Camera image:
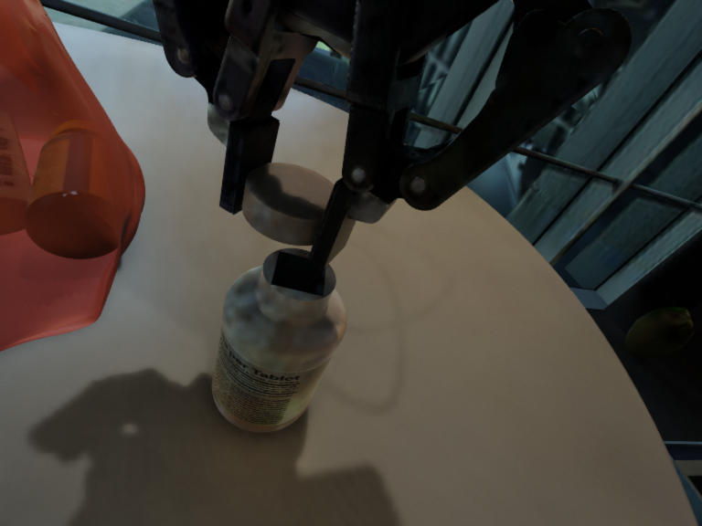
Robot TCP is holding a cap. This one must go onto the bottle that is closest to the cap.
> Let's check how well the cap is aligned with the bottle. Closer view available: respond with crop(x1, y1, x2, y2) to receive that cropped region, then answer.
crop(180, 150, 350, 320)
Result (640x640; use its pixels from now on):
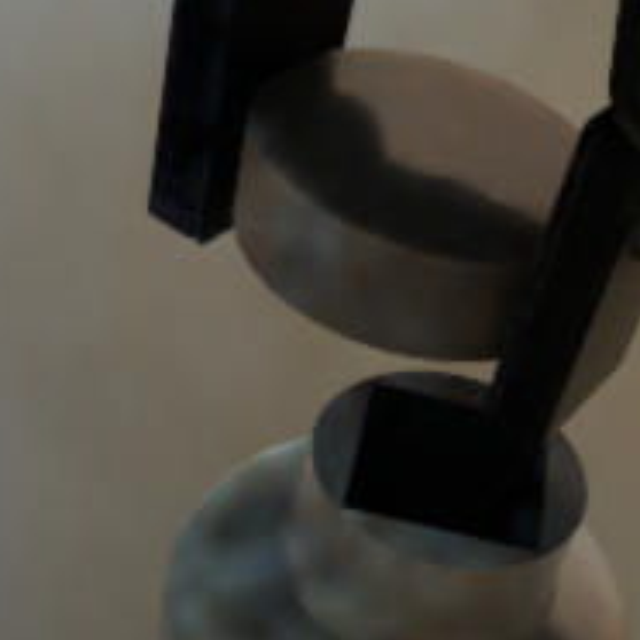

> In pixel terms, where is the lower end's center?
(415, 243)

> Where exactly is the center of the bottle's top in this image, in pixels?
(453, 463)

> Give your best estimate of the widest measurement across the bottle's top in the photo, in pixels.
283

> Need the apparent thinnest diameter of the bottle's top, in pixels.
187

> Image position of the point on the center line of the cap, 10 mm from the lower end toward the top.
(435, 168)

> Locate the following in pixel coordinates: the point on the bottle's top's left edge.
(313, 423)

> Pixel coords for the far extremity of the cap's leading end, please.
(446, 156)

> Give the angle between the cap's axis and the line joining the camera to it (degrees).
55

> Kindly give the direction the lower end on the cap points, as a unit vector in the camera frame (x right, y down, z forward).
[-0.33, 0.70, 0.63]

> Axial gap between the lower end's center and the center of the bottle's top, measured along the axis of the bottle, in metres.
0.0150 m

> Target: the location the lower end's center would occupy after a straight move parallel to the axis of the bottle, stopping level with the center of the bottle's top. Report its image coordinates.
(388, 346)

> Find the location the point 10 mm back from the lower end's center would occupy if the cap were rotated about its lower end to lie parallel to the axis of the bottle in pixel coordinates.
(435, 167)

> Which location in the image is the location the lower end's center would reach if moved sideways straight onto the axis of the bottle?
(487, 359)

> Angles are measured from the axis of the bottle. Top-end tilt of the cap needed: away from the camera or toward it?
The top end needs tilting 2° away from the camera.

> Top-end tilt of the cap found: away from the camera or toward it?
The top end is tilted 2° toward the camera.

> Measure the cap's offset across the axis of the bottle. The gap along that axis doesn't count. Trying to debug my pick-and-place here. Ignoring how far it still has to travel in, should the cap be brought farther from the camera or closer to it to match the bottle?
Closer
